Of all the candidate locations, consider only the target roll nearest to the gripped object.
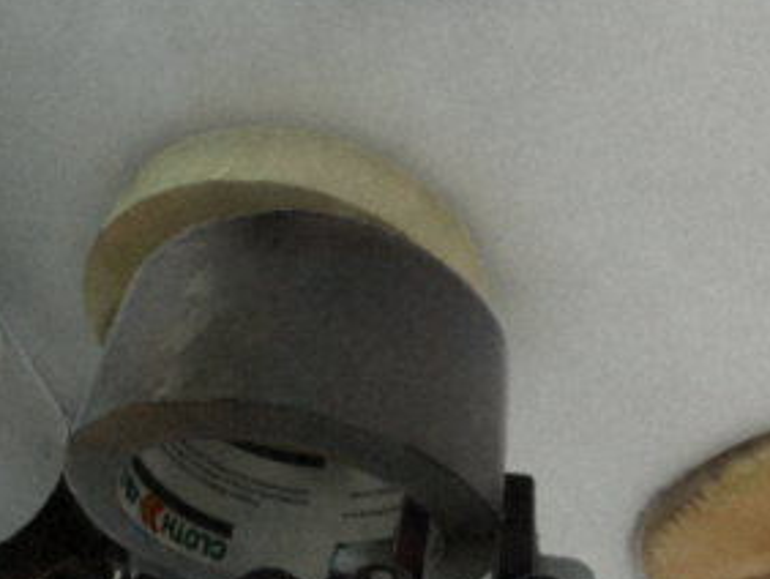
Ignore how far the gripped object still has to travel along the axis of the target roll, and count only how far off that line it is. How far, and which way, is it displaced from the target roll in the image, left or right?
10 mm right

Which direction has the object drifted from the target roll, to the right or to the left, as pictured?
It has drifted to the right.

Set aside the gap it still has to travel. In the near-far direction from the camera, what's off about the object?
It's too near the camera.

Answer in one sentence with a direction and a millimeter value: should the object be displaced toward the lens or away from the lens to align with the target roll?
It should be displaced 15 mm away from the lens.

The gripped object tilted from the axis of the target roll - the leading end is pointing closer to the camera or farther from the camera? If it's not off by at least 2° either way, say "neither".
closer

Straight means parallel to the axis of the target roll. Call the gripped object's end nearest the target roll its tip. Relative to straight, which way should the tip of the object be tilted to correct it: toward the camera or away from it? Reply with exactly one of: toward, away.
away
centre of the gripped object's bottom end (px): [312, 354]
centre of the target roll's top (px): [275, 347]
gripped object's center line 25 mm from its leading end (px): [295, 435]
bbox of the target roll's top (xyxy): [80, 179, 481, 466]
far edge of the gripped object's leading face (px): [282, 449]
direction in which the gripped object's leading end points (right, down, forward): [0.12, -0.72, 0.68]
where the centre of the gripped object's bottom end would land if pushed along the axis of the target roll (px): [321, 322]
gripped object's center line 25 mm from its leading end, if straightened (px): [293, 431]
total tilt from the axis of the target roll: 4°
